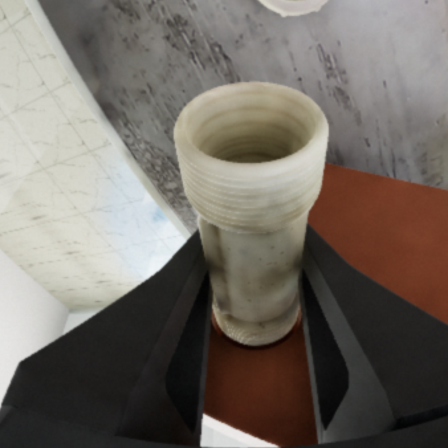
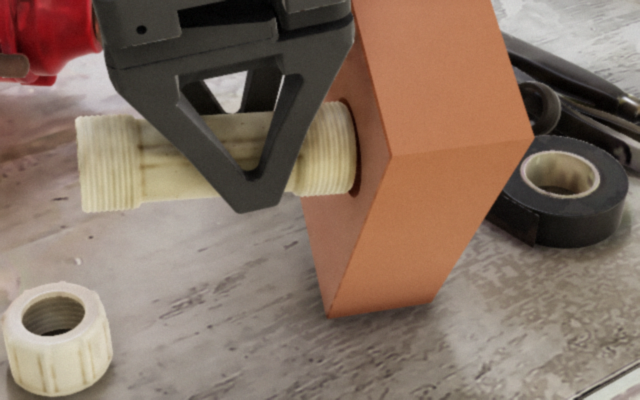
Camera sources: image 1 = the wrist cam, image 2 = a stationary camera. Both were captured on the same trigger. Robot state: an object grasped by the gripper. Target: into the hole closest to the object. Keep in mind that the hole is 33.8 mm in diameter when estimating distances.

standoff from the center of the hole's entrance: 1 mm

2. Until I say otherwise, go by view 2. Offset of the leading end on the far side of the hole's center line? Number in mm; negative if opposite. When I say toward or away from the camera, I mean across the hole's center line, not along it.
0
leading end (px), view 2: (344, 147)
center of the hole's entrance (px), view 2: (347, 147)

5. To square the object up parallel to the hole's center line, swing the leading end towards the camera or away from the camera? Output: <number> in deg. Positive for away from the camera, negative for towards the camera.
-1

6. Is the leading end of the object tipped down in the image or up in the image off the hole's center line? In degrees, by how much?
3° down

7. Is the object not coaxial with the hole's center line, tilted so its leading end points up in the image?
no
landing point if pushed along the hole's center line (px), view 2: (347, 146)
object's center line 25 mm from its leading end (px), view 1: (255, 277)
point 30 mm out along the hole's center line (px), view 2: (259, 158)
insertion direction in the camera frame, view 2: [0.97, -0.13, 0.20]
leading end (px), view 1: (256, 309)

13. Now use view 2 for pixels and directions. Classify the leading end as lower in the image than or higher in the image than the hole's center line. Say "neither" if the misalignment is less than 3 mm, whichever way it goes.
neither
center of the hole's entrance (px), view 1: (256, 310)
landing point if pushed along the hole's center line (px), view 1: (256, 310)
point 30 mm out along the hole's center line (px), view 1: (253, 266)
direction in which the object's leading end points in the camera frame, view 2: [0.97, -0.07, 0.23]
